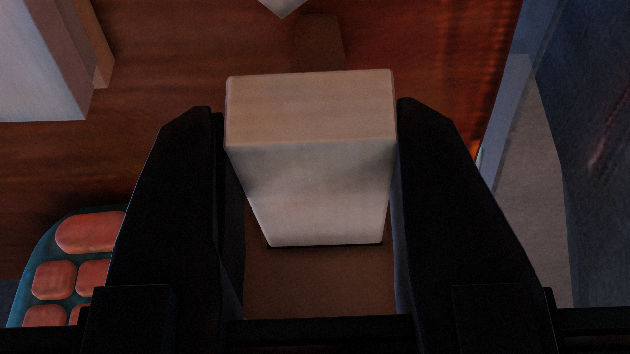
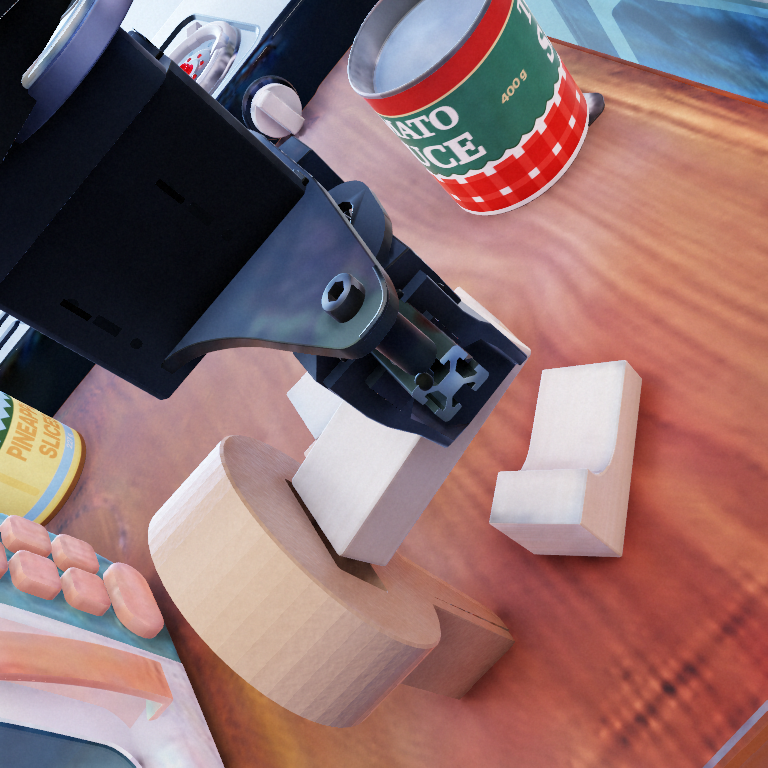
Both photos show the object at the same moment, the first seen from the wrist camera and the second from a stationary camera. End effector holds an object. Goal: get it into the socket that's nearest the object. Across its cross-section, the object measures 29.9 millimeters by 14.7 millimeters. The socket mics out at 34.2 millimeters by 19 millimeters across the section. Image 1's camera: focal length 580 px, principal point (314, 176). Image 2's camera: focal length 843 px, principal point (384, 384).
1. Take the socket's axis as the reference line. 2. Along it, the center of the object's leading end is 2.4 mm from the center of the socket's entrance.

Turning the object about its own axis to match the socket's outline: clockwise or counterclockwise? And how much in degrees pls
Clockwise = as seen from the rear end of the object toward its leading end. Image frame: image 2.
Counterclockwise, 1 degree
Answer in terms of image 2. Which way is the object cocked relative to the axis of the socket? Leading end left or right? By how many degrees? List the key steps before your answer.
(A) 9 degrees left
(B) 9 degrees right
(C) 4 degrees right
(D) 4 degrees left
Leading end at (335, 524)
50 mm back along its center line: (449, 352)
If it were straight, that would be at (477, 371)
The difference has a component of 32.9 px left
At about 4.31 px/mm, that's 32.9 / 4.31 = 7.6 mm
Its rear end leans asin(7.6 / 50) = 9° that way, so its leading end points right
=> B
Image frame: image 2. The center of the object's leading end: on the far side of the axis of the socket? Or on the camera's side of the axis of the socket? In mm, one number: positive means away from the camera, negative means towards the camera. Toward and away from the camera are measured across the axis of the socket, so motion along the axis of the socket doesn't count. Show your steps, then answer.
Image 2: leading end at (335, 524), socket at (334, 533)
Image 1: leading end at (324, 219), socket at (323, 216)
Let g be the gap along the axis, d the offset away from image 2's camera, and s the offset to the right in image 2
s ≈ -1.4 mm
In image 2 it looks 1.8 mm out along the axis: 0.97 g + 0.26 d = 1.8
In image 1 it looks 0.3 mm across the axis (right is positive): -0.68 d + 0.73 s = 0.3
Solving: g = 2.4 mm, d = -1.9 mm
=> -1.9
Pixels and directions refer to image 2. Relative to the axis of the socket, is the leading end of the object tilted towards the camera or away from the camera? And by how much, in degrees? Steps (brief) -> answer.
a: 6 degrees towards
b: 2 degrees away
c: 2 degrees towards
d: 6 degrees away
If it were straight, the object would be seen about 75° from end-on
It's seen about 69° from end-on
Its rear end leans 75 - 69 = 6° towards the camera, so its leading end points away from the camera
=> d
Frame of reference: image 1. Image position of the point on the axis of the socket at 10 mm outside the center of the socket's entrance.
(322, 197)
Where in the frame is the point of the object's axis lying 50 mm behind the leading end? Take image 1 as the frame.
(313, 135)
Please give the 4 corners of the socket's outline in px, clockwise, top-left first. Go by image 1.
(262, 189), (382, 185), (389, 245), (260, 249)
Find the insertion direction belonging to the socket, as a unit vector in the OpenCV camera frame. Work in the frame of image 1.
[0.04, 0.56, 0.83]
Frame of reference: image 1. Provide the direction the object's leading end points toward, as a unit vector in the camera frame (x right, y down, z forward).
[0.06, 0.39, 0.92]
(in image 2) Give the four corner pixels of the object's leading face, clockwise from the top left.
(288, 481), (333, 495), (385, 569), (338, 557)
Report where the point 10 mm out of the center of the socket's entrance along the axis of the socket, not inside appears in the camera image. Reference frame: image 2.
(362, 504)
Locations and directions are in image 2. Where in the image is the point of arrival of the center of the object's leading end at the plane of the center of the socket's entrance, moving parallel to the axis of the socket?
(329, 531)
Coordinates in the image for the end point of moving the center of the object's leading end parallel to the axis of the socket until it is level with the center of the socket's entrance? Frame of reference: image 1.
(324, 223)
